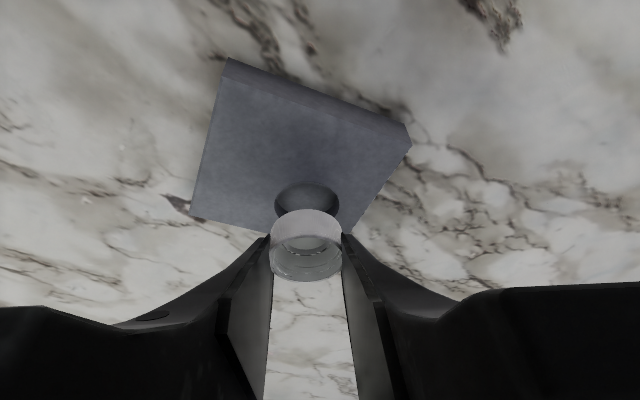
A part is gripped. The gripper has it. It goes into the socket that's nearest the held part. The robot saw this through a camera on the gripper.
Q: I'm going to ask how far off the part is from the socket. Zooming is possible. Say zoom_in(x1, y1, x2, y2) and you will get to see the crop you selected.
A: zoom_in(180, 90, 390, 300)
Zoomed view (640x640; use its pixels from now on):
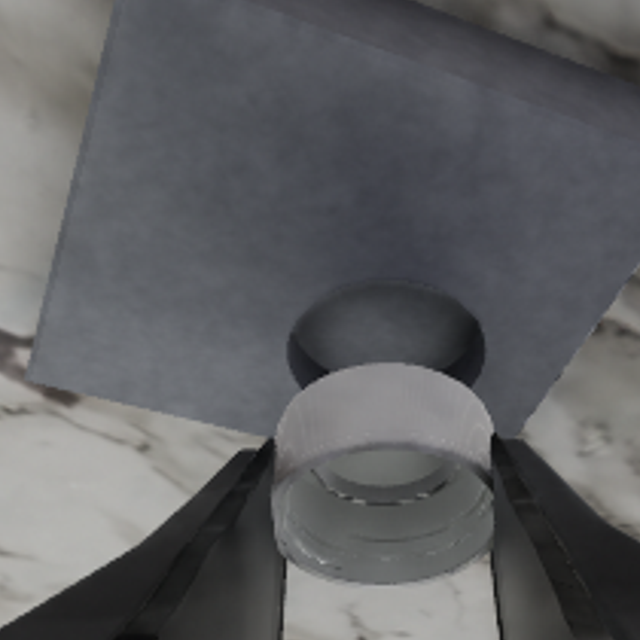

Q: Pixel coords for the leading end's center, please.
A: (385, 434)

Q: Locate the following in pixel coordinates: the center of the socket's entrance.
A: (386, 355)

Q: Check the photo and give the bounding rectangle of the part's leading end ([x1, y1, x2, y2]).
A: [277, 358, 492, 501]

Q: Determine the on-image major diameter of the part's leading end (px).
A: 215 px

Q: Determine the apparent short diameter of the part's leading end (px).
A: 143 px

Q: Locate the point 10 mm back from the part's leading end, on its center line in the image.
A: (386, 491)

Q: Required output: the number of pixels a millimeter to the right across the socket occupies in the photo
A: 6.2

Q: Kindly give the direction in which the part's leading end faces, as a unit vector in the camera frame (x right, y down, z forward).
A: [-0.05, -0.68, 0.73]

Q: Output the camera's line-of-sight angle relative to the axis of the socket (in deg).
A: 44.7°

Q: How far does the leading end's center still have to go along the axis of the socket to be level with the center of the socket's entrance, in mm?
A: 24.5 mm

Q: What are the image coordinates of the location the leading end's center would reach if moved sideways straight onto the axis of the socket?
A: (388, 475)

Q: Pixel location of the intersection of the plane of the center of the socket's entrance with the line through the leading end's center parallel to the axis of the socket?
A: (383, 314)

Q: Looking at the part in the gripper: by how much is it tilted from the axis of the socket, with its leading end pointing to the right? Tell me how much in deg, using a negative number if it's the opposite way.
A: -0.6

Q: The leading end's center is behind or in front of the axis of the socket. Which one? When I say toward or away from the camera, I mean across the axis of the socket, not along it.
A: in front

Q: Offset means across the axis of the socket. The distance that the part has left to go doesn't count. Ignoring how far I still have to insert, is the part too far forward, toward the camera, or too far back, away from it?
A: It's too far forward.
